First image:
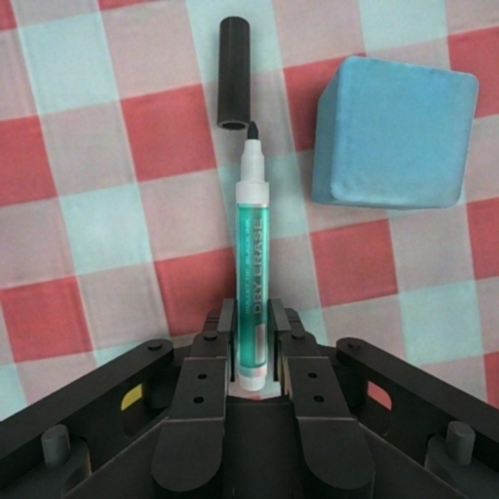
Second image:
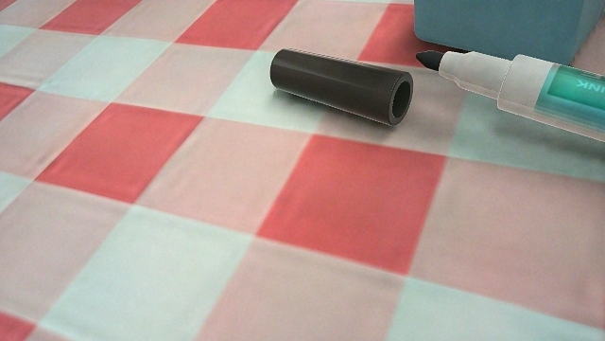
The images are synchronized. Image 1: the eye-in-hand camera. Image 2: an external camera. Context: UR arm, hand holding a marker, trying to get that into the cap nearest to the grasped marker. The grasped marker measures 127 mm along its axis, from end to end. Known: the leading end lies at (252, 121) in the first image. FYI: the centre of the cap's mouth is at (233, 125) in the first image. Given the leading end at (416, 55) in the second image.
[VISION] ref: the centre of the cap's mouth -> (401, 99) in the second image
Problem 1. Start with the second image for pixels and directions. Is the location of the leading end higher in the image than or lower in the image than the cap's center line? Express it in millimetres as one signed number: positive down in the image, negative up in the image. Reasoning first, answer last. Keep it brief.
Leading end at (416, 55), cap at (401, 99)
Gap along the axis ≈ 0.6 mm
Pushed straight in, it lands at (414, 55)
Its miss has a component of 46.4 px up in the image
Scale that way ≈ 3.54 px/mm
Offset = 46.4 / 3.54 = 13.1 mm
Final answer: -13.1
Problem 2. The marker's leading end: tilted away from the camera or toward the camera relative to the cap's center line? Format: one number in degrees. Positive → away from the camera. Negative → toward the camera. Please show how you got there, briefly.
Leading end at (416, 55)
30 mm back along its center line: (521, 85)
If it were straight, that would be at (523, 78)
The difference has a component of 1.6 px away from the camera
At about 0.77 px/mm, that's 1.6 / 0.77 = 2.1 mm
Its back end leans asin(2.1 / 30) = 4° that way, so its leading end points toward the camera
Final answer: -4
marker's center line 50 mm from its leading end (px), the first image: (252, 234)
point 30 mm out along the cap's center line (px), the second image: (504, 127)
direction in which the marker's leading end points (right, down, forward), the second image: [-0.83, -0.36, 0.43]
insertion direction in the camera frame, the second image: [-0.81, -0.31, 0.50]
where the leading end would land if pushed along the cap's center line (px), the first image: (252, 119)
